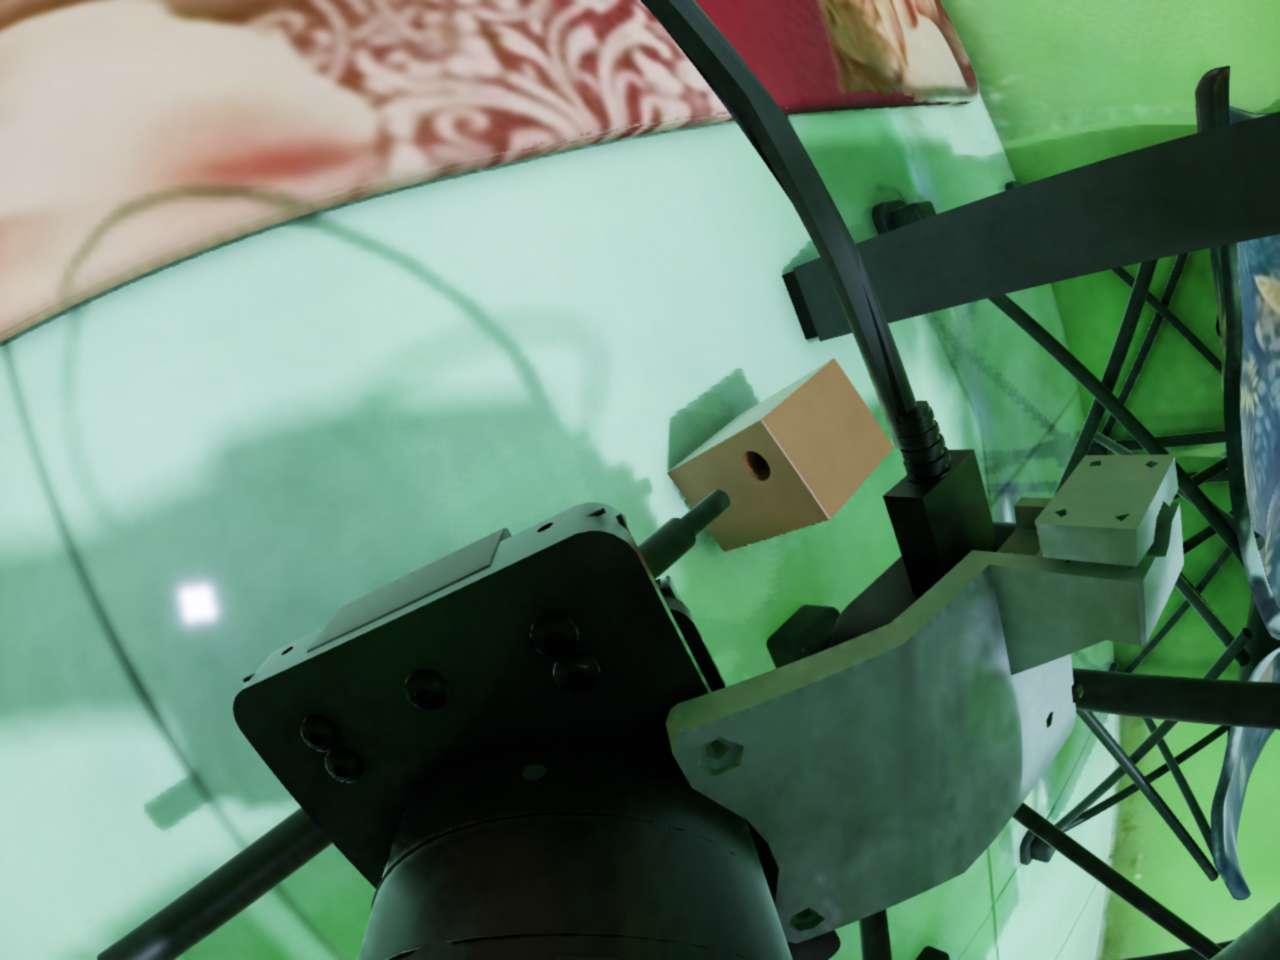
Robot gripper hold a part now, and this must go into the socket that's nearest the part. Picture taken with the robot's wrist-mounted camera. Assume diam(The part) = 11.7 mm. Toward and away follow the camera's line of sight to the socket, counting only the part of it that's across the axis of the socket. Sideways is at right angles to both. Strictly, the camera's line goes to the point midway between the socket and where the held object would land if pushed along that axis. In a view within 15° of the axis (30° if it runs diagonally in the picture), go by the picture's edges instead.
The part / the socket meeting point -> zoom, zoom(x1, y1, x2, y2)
zoom(600, 390, 800, 590)
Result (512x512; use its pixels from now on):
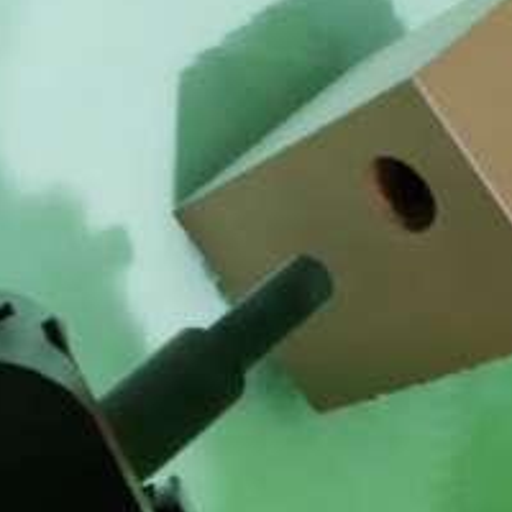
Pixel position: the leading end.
(314, 276)
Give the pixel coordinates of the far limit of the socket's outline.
(379, 212)
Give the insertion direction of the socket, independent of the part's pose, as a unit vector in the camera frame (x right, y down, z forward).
[0.69, -0.54, 0.49]
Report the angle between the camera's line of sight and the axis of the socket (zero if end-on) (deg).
52°
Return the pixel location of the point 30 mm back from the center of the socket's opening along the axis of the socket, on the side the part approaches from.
(268, 311)
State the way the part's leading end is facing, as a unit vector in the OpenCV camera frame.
[0.66, -0.48, 0.58]
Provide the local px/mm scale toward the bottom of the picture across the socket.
6.9
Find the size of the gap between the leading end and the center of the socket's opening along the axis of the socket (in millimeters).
22.1 mm
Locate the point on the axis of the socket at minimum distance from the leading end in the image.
(305, 279)
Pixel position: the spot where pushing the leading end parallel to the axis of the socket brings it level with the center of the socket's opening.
(408, 191)
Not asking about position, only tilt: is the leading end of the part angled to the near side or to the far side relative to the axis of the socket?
Far side
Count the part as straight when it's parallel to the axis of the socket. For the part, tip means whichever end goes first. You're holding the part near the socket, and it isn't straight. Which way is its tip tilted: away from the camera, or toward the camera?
away
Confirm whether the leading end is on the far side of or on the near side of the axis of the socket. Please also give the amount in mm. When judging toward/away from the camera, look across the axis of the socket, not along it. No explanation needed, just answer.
Near side, 2.0 mm
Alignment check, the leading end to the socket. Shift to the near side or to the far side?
Far side
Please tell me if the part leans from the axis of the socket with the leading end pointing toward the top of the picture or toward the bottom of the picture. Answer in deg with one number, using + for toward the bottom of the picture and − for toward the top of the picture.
1
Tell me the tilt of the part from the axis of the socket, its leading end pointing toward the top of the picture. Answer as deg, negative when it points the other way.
-1
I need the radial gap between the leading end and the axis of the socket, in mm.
2.1 mm
